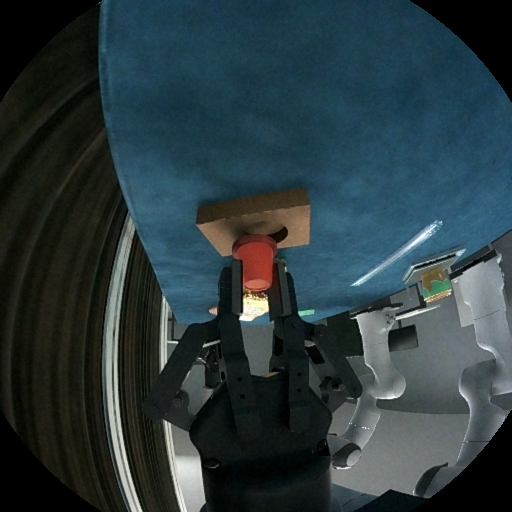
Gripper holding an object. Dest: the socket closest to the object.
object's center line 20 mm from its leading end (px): (255, 271)
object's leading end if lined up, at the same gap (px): (265, 244)
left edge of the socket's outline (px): (240, 236)
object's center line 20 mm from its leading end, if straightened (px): (255, 272)
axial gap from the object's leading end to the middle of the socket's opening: 8 mm
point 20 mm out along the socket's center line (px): (266, 259)
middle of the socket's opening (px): (264, 235)
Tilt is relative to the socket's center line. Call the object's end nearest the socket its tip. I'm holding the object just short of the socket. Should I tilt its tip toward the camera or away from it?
Toward the camera.
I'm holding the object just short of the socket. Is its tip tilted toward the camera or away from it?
Away from the camera.
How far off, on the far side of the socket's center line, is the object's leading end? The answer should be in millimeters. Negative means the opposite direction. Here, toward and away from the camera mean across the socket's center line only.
3
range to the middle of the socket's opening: 15.4 cm
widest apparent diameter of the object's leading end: 45 px
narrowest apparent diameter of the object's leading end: 25 px
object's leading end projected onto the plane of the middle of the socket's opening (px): (253, 237)
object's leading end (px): (254, 247)
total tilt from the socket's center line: 6°
